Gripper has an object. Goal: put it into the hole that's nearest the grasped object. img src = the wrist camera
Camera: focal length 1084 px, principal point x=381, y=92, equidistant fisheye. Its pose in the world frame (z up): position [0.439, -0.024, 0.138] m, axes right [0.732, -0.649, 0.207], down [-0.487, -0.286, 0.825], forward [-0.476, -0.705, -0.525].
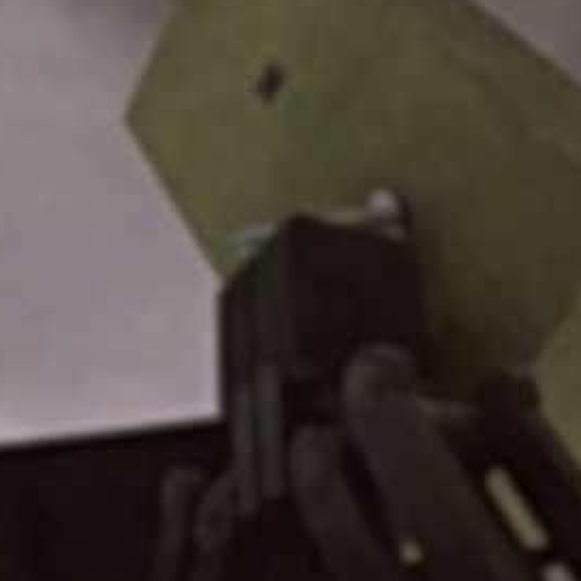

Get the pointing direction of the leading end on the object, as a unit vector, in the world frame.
[0.23, -0.94, -0.26]
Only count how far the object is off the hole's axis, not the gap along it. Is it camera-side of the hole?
Yes.
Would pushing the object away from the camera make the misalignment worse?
No
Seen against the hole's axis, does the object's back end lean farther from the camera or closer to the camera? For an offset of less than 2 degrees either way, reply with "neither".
Closer
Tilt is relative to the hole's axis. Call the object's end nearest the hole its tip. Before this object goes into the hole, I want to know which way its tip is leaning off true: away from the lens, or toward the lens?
Away from the lens
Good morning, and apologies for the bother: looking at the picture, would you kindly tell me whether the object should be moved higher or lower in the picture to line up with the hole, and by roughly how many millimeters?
Lower, by 1 mm
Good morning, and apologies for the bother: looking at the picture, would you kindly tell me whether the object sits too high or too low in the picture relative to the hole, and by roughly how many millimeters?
Too high, by 1 mm
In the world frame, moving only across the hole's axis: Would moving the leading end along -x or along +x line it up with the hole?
-x
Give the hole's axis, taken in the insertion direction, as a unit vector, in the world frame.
[0.14, -0.99, 0.00]
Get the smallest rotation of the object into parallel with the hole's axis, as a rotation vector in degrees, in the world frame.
[-15, -2, -6]
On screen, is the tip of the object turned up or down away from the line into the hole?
up
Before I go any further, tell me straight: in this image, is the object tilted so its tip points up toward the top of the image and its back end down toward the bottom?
Yes
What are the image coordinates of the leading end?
x=385, y=218
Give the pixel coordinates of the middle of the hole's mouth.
x=391, y=224
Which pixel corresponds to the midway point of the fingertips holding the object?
x=309, y=209
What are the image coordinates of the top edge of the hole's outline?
x=396, y=194
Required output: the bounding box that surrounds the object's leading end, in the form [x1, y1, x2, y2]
[367, 192, 404, 244]
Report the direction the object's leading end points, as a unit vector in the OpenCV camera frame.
[0.72, -0.06, 0.69]
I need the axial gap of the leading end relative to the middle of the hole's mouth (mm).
3
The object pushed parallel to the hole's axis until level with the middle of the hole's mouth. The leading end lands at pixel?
x=403, y=221
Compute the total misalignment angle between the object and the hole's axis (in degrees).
16.2
